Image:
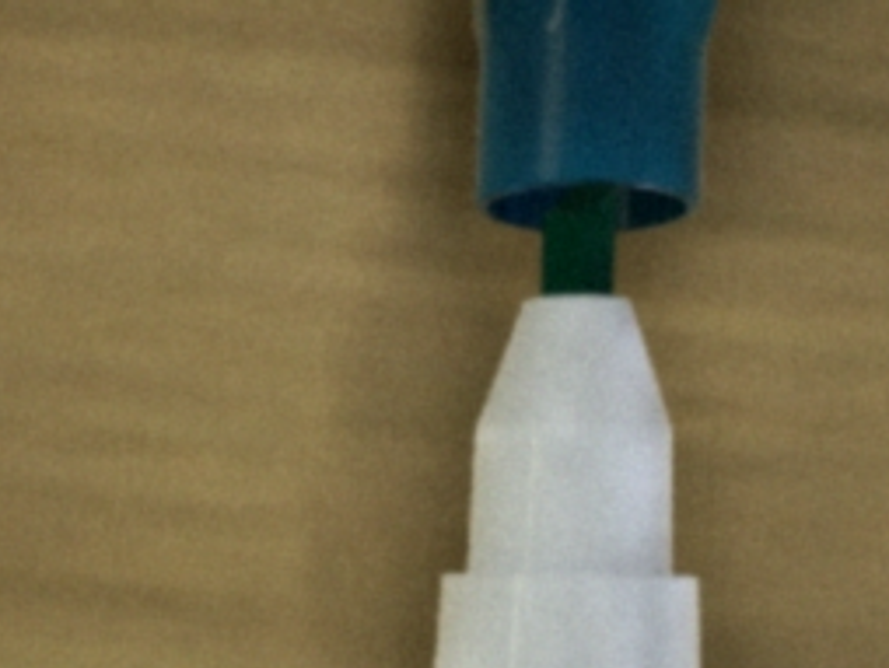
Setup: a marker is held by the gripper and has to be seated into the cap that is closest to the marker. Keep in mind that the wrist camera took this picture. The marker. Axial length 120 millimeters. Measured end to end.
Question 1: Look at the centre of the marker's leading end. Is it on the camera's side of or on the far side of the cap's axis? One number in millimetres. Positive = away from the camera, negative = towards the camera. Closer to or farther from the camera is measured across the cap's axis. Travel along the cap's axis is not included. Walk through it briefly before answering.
Leading end at x=586, y=179, cap at x=586, y=209
Gap along the axis ≈ 0.5 mm
Pushed straight in, it lands at x=586, y=170
Its miss has a component of 38.4 px towards the camera
Scale that way ≈ 3.89 px/mm
Offset = 38.4 / 3.89 = 9.9 mm
Final answer: -9.9
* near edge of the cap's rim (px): x=587, y=184
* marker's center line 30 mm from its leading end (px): x=572, y=664
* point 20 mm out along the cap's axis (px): x=575, y=513
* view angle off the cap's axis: 76 degrees
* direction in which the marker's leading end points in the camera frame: [0.01, -1.00, -0.08]
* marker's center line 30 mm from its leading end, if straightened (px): x=569, y=662
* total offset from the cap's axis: 9.9 mm
